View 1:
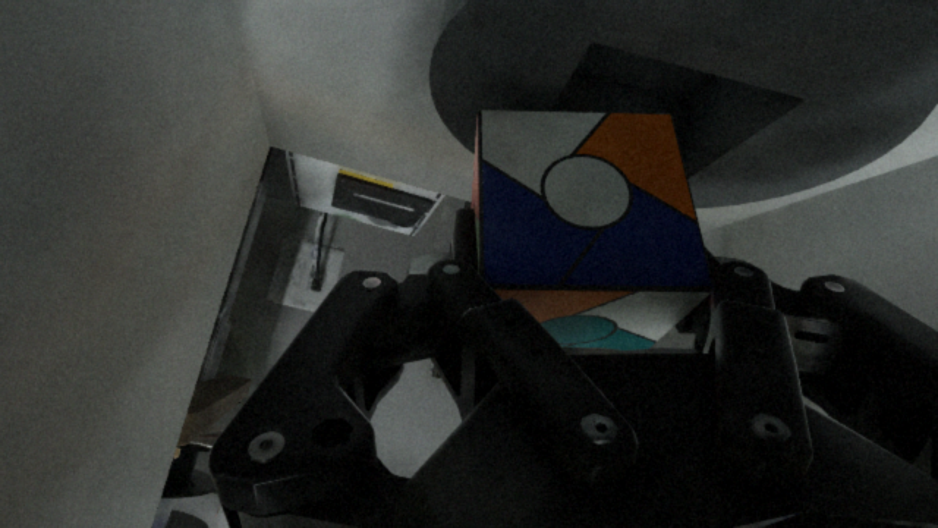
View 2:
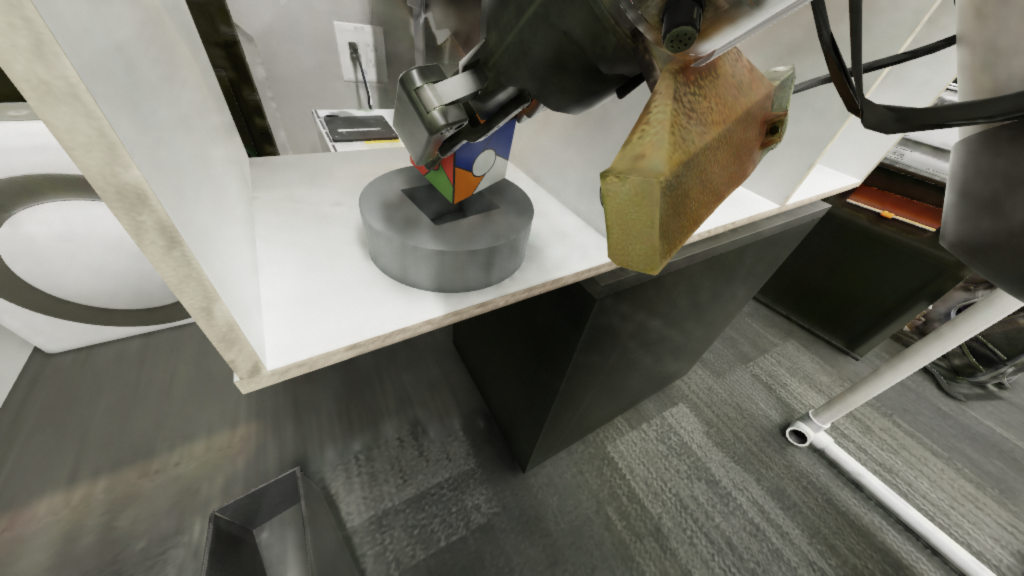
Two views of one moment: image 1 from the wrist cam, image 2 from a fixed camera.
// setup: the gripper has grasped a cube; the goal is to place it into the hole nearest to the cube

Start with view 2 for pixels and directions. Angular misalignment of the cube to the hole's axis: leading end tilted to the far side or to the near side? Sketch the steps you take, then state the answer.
Leading end at [458, 170]
20 mm back along its center line: [459, 150]
If it were straight, that would be at [459, 146]
The difference has a component of 2.8 px to the near side
At about 0.47 px/mm, that's 2.8 / 0.47 = 6.0 mm
Its tail end leans asin(6.0 / 20) = 17° that way, so its leading end points to the far side
So: far side

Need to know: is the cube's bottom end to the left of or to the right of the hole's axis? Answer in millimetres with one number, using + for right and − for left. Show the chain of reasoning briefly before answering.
Leading end at [458, 170], hole at [450, 198]
Gap along the axis ≈ 11.8 mm
Pushed straight in, it lands at [458, 183]
Its miss has a component of 7.5 px right
Scale that way ≈ 1.21 px/mm
Offset = 7.5 / 1.21 = 6.2 mm
So: 6.2

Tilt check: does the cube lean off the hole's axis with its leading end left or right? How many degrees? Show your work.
Leading end at [458, 170]
20 mm back along its center line: [459, 150]
If it were straight, that would be at [459, 146]
The difference has a component of 0.3 px right
At about 1.26 px/mm, that's 0.3 / 1.26 = 0.2 mm
Its tail end leans asin(0.2 / 20) = 1° that way, so its leading end points left
So: 1° left

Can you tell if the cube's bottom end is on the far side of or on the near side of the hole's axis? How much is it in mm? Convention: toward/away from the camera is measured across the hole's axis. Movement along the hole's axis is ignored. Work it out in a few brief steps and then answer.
View 2: leading end at [458, 170], hole at [450, 198]
View 1: leading end at [557, 171], hole at [646, 125]
Let g be the gap along the axis, d the offset away from view 2's camera, and s the offset to the right in view 2
s ≈ 6.2 mm
In view 2 it looks 23.8 mm out along the axis: 0.88 g + 0.48 d - 0.01 s = 23.8
In view 1 it looks -26.8 mm across the axis (right is positive): -0.82 d - 0.57 s = -26.8
Solving: g = 11.6 mm, d = 28.4 mm
So: 28.4 mm to the far side

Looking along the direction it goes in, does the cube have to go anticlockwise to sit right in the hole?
No
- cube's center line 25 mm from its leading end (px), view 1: [564, 234]
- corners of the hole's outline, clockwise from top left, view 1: [591, 41], [806, 99], [682, 182], [530, 144]
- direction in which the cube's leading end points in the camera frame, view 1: [0.00, -0.89, 0.46]
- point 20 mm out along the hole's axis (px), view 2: [450, 175]
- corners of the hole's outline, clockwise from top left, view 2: [399, 189], [462, 177], [501, 207], [436, 225]
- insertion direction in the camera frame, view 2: [-0.13, 0.73, 0.67]
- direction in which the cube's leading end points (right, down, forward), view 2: [-0.17, 0.49, 0.86]
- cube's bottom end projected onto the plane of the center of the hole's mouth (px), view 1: [562, 140]

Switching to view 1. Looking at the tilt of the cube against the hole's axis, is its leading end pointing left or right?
left

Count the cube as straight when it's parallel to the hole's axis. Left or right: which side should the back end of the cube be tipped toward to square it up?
Left

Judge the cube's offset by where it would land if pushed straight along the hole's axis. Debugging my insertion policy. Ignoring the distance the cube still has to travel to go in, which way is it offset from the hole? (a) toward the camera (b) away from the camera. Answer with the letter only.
b

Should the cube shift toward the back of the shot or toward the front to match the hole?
Toward the front

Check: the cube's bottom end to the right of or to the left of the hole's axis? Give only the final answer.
left

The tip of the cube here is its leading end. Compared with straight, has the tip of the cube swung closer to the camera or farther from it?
farther
